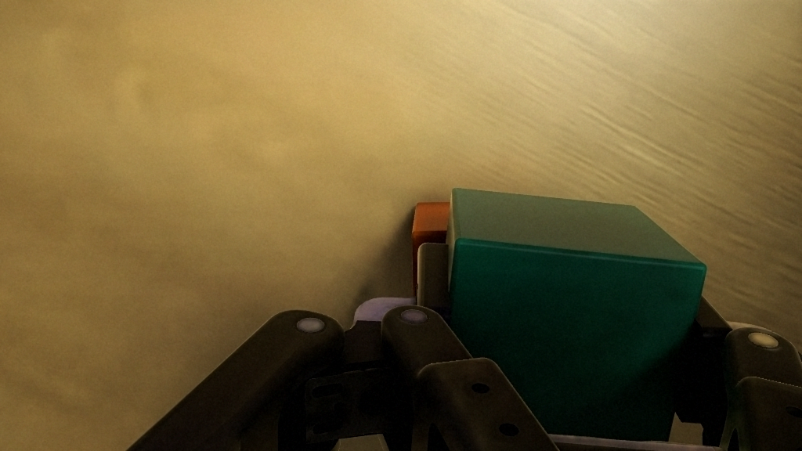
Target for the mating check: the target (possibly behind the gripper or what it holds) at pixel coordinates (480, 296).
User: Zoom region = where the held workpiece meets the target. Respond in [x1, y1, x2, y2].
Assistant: [340, 51, 740, 451]
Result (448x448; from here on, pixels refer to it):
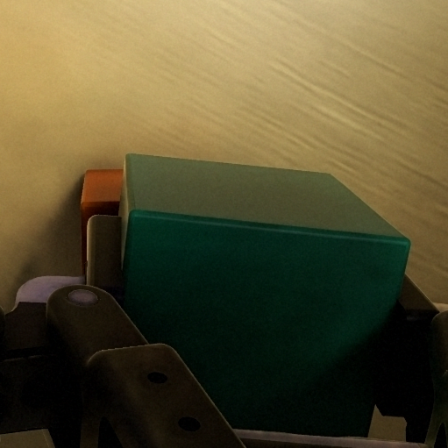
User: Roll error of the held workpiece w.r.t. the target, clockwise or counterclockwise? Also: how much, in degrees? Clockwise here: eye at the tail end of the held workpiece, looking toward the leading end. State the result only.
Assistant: 7° clockwise
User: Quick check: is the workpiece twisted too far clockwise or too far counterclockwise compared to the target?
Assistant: clockwise
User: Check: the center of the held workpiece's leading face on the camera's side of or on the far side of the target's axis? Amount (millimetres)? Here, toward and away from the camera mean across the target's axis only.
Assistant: 1 mm to the camera's side
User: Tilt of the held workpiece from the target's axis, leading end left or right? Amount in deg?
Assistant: 0°
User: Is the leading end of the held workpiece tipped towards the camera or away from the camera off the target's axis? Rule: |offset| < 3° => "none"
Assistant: none
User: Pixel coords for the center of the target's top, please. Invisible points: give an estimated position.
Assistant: (157, 274)
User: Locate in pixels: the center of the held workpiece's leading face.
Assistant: (213, 260)
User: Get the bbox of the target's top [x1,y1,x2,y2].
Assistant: [79, 199, 236, 344]
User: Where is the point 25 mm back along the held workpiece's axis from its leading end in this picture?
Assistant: (229, 299)
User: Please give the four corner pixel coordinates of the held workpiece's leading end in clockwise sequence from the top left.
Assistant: (125, 151), (332, 172), (296, 362), (103, 341)
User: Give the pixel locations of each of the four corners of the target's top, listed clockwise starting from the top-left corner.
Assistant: (79, 201), (236, 199), (232, 344), (82, 344)
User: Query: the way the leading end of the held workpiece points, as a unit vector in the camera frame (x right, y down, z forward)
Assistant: [0.05, -0.26, 0.97]
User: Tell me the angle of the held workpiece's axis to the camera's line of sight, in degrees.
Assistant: 21
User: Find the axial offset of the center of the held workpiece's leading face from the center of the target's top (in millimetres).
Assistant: 3
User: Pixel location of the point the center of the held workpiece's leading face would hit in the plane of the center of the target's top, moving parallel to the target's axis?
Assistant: (212, 256)
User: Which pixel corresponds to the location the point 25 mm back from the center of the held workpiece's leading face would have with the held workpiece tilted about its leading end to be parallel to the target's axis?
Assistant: (228, 298)
